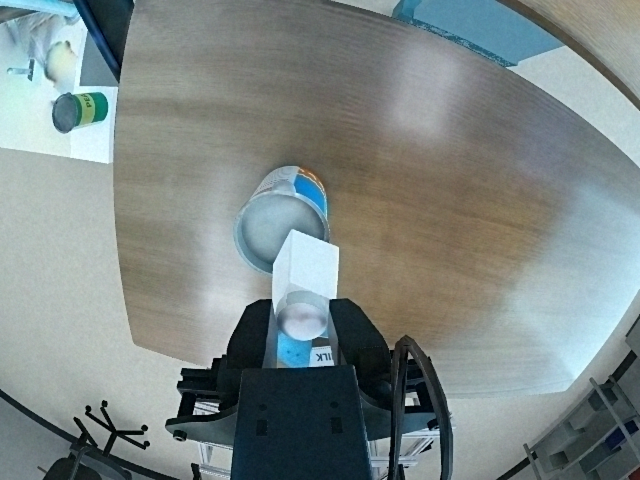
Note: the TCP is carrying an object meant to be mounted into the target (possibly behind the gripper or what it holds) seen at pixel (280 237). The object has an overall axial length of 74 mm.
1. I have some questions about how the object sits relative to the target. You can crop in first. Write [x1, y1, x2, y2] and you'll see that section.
[210, 150, 410, 350]
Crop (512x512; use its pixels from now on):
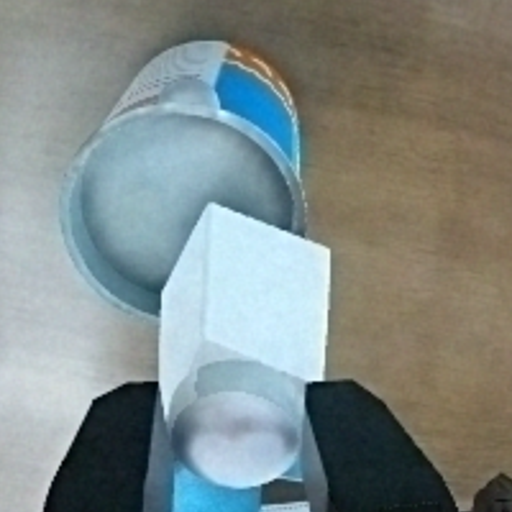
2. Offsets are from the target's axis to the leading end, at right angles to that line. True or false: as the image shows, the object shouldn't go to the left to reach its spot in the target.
False
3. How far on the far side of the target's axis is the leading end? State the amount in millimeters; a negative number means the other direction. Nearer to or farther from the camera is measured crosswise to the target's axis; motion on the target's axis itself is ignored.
10
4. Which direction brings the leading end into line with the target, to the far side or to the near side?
Near side
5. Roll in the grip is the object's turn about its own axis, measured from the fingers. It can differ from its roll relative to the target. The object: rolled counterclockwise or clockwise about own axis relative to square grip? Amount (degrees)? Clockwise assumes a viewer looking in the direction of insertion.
27 degrees clockwise
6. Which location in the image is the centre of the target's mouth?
(181, 223)
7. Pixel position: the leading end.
(246, 273)
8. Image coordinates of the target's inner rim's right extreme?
(293, 243)
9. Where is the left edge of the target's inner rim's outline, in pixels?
(69, 203)
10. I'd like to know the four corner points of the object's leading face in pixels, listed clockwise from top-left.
(206, 195), (335, 250), (283, 343), (160, 294)
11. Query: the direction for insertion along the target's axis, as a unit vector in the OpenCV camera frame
[0.00, -0.43, 0.90]
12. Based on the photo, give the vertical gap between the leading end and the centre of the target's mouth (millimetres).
1
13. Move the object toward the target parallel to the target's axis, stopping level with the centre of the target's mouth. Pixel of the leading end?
(246, 270)
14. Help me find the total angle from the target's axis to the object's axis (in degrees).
1
